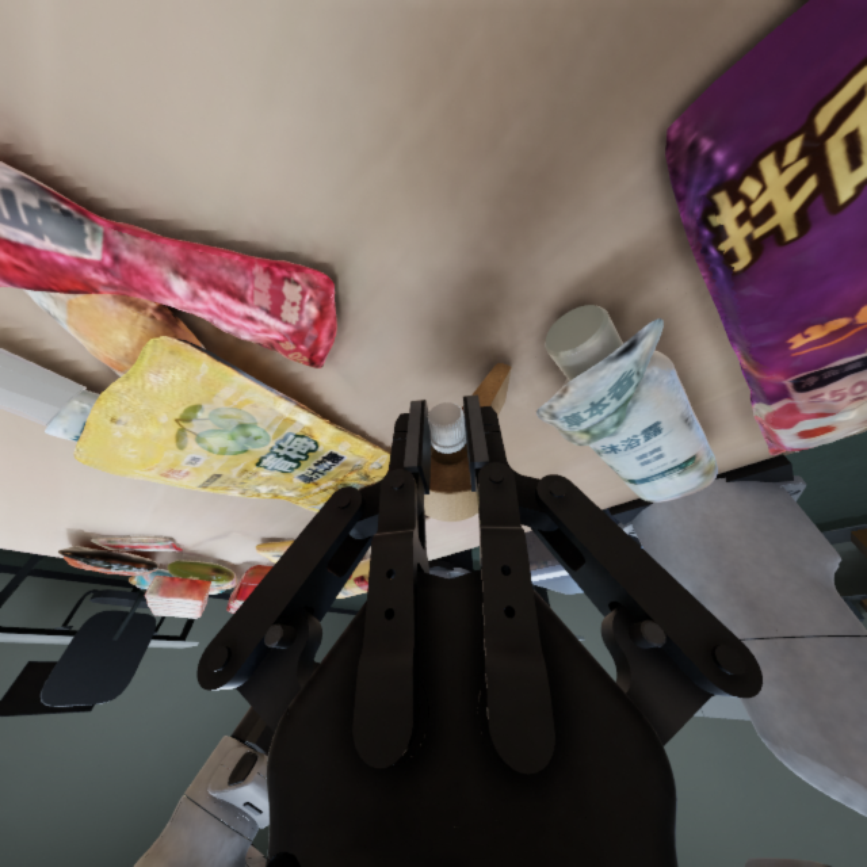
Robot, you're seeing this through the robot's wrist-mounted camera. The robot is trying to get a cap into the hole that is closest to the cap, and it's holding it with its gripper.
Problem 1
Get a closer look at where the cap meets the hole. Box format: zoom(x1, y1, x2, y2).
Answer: zoom(360, 380, 500, 520)
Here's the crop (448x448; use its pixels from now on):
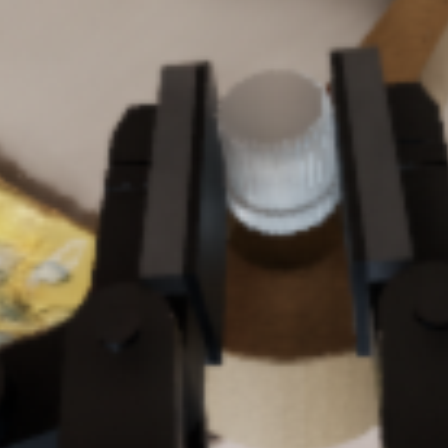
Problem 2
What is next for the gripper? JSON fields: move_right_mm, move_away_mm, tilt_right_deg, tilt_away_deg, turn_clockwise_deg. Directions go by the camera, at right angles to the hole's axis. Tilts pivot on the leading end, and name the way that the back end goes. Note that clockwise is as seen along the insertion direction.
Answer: {"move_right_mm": -0.1, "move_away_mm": 6.3, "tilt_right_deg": 4, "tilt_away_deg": -2, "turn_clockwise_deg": 0}
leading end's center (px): x=284, y=188
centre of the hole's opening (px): x=284, y=216
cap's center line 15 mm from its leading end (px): x=275, y=119
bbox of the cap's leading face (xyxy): [225, 144, 344, 237]
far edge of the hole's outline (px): x=283, y=166
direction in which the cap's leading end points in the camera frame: [0.12, 0.66, 0.74]
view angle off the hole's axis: 36.9°
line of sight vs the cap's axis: 40.4°
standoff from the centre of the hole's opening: 15.3 mm
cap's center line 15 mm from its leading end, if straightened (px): x=282, y=121
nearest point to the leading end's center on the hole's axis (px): x=282, y=157
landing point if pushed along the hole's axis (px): x=286, y=246
